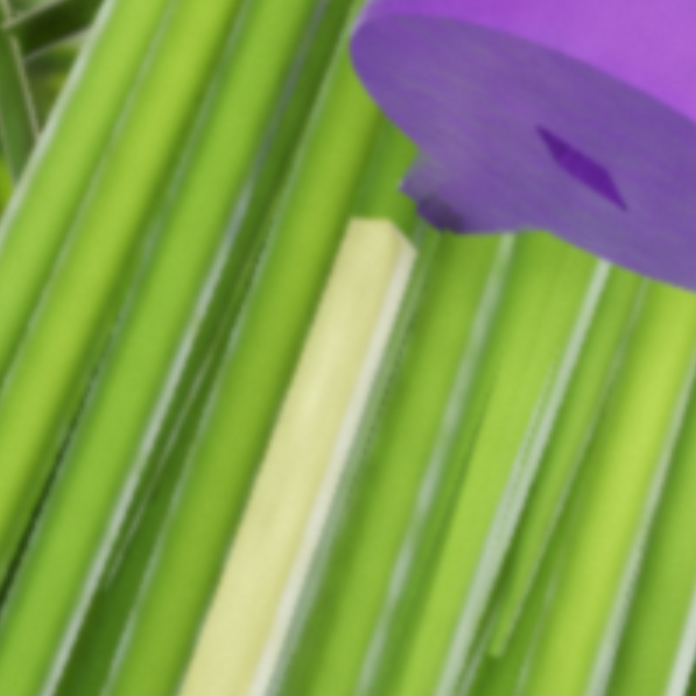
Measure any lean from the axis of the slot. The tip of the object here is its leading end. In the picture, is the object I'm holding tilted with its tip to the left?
Yes
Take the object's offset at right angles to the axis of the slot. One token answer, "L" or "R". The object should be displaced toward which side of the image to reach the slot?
R
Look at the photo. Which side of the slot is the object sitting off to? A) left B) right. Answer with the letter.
A
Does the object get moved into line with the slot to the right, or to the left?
right
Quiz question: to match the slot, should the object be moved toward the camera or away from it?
Toward it
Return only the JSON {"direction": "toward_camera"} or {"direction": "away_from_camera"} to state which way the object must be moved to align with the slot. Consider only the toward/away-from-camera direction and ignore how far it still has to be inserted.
{"direction": "toward_camera"}
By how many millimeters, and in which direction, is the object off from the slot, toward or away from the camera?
5.4 mm away from the camera
